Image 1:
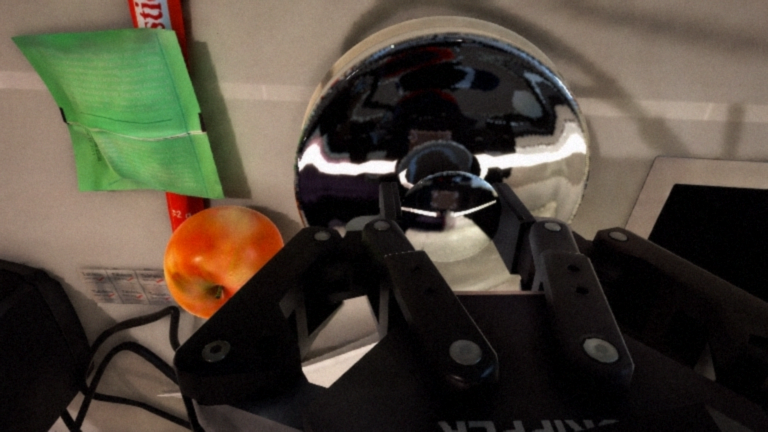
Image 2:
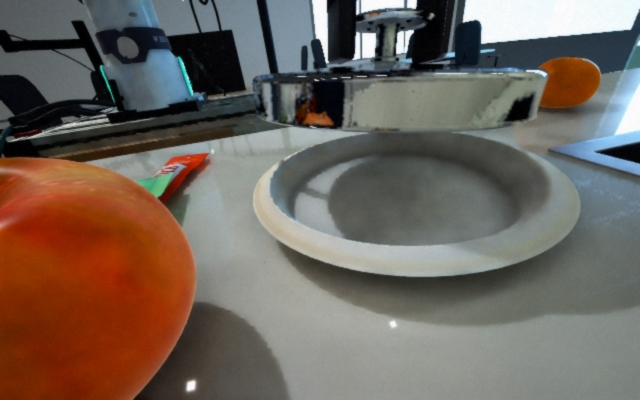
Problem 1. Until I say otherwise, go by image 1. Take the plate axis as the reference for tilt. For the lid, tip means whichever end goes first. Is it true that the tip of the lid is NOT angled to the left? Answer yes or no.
no
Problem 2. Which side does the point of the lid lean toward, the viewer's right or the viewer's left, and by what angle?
The viewer's left, 6°
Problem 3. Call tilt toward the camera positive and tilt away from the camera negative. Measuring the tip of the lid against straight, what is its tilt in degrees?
-2°
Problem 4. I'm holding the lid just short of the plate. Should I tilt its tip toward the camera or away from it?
Toward the camera.
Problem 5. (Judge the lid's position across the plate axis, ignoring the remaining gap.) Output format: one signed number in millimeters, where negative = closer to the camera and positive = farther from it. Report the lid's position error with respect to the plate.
-11.8
